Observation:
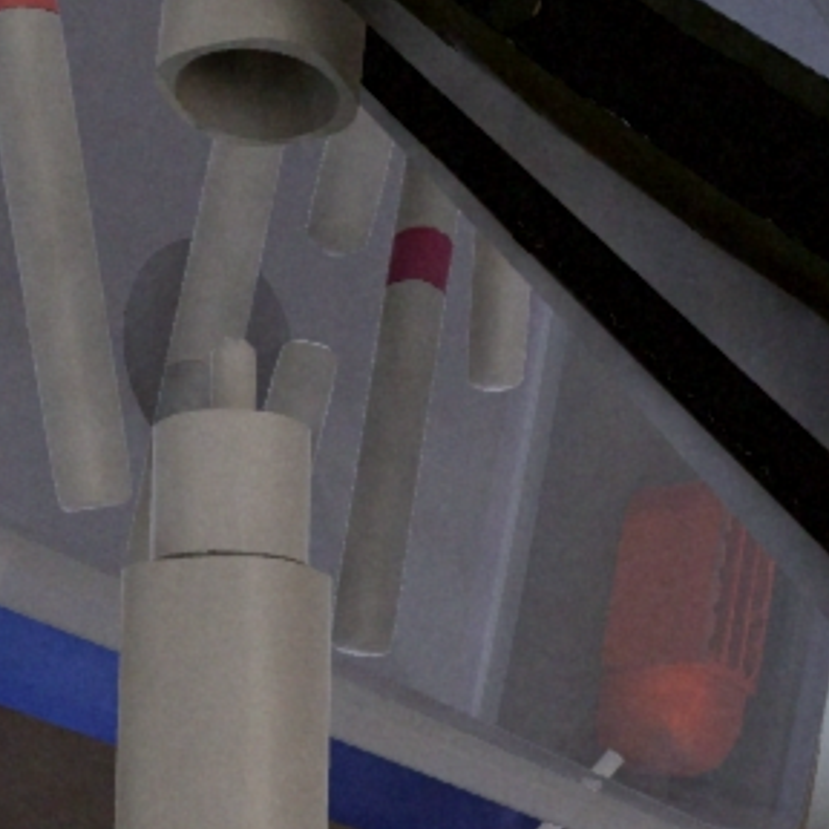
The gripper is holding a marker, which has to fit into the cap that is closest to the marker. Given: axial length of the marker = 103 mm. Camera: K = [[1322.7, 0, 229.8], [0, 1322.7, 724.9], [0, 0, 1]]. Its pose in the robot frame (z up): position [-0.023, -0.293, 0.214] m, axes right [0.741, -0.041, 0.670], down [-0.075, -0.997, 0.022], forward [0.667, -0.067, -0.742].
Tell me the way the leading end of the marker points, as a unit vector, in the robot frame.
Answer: [0.13, 0.99, -0.05]
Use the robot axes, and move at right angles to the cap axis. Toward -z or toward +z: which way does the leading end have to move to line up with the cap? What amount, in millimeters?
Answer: -z, 0.2 mm
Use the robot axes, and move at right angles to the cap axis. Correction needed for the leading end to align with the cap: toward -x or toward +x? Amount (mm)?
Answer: -x, 0.1 mm
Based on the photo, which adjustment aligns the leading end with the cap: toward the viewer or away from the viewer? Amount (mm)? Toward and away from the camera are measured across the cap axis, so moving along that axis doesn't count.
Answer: Away, 0.1 mm
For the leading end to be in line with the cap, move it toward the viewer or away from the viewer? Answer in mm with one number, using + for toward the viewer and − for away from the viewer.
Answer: -0.1
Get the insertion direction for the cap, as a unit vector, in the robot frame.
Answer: [0.19, 0.98, 0.00]
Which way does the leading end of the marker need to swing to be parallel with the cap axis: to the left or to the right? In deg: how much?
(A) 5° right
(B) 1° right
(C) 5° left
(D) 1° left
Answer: A
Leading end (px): (234, 338)
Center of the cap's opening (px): (256, 96)
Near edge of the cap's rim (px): (261, 48)
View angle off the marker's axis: 70°
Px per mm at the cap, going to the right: 15.0
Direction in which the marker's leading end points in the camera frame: [0.02, -1.00, 0.06]
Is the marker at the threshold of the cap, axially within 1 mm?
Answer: No
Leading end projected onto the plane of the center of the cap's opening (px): (259, 95)
